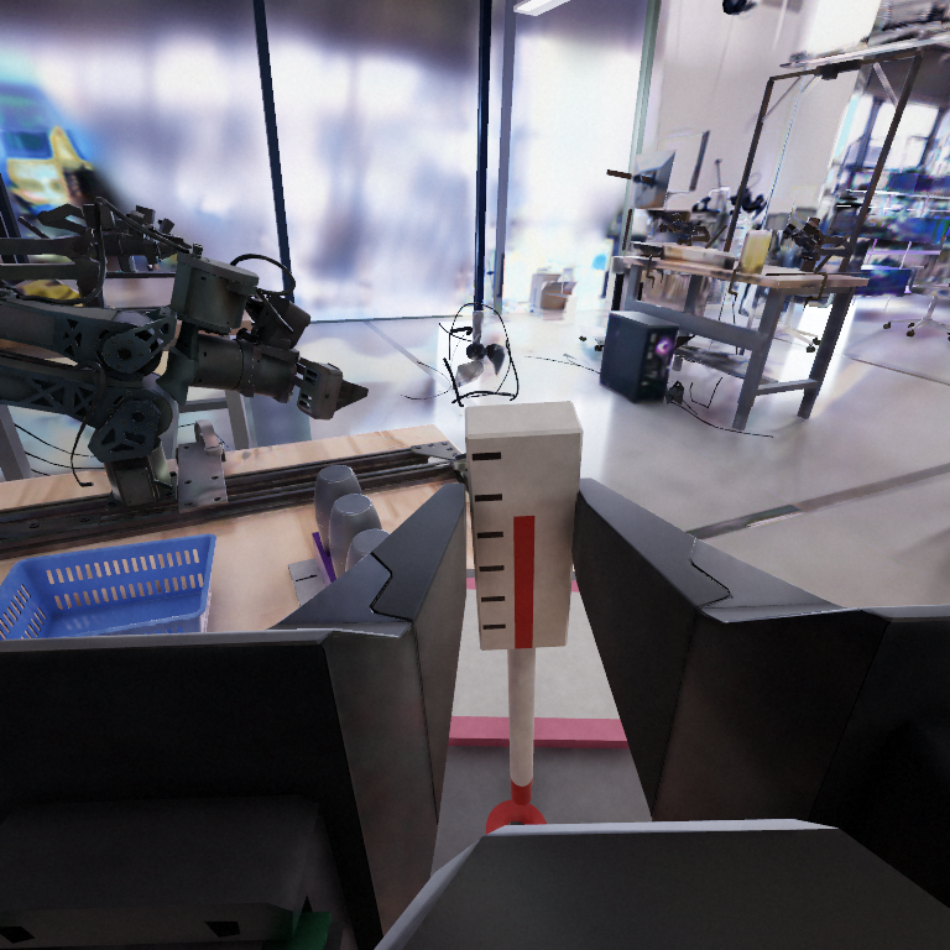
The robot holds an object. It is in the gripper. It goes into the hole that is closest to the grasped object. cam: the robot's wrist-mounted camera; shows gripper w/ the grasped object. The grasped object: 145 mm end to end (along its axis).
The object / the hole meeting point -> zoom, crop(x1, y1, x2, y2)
crop(410, 710, 590, 890)
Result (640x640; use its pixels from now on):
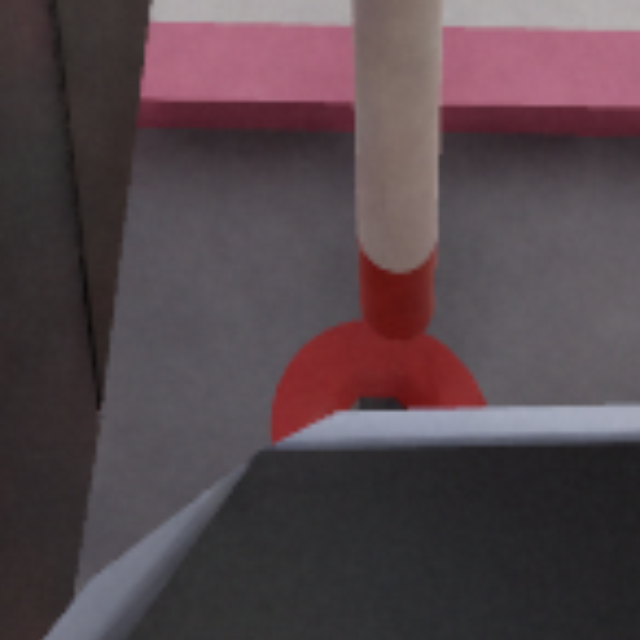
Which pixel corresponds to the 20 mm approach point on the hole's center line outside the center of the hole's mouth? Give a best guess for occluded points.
(398, 307)
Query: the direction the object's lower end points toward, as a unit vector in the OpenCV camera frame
[0.05, 0.81, 0.58]
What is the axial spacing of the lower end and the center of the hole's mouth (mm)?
18.8 mm
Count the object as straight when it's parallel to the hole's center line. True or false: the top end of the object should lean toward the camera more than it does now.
False
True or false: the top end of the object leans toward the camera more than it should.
True
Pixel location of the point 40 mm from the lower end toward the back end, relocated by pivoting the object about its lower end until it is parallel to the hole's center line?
(435, 29)
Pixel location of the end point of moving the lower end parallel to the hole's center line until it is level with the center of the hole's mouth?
(381, 435)
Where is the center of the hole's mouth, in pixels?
(382, 431)
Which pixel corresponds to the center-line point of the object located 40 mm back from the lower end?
(397, 91)
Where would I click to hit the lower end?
(397, 319)
